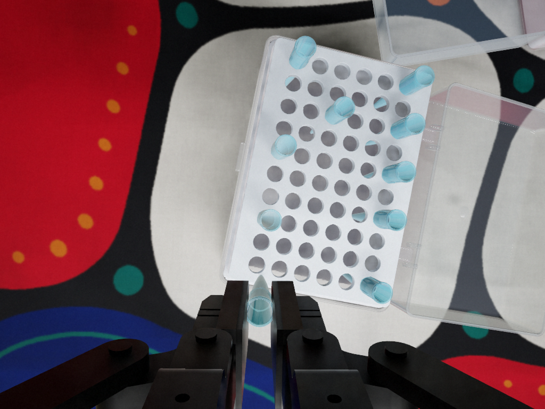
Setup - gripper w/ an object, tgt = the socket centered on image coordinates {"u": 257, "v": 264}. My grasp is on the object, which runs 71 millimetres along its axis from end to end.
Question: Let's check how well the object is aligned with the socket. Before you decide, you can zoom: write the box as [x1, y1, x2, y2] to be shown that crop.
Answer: [200, 240, 300, 340]
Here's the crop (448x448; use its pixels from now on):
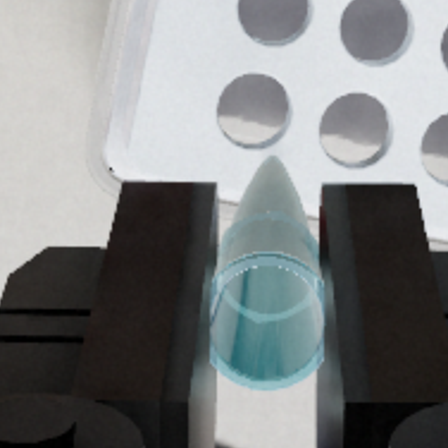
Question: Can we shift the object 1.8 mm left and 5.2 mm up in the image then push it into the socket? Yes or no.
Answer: No. Tilt the object's rear end 6° right, pivoting on its leading end. Then make that move, and push it straight in.
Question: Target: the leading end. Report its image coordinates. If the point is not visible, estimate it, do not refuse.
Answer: (272, 162)
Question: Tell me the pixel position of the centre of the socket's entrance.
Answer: (254, 110)
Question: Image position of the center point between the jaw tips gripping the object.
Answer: (267, 351)
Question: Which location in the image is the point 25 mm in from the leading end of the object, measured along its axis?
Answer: (271, 205)
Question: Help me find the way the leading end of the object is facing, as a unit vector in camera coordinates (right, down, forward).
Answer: [-0.02, 0.00, 1.00]
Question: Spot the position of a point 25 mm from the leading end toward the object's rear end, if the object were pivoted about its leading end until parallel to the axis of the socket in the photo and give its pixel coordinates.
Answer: (298, 203)
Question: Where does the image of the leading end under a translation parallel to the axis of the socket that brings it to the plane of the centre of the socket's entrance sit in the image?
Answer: (272, 161)
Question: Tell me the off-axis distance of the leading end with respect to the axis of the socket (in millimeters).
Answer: 5.4
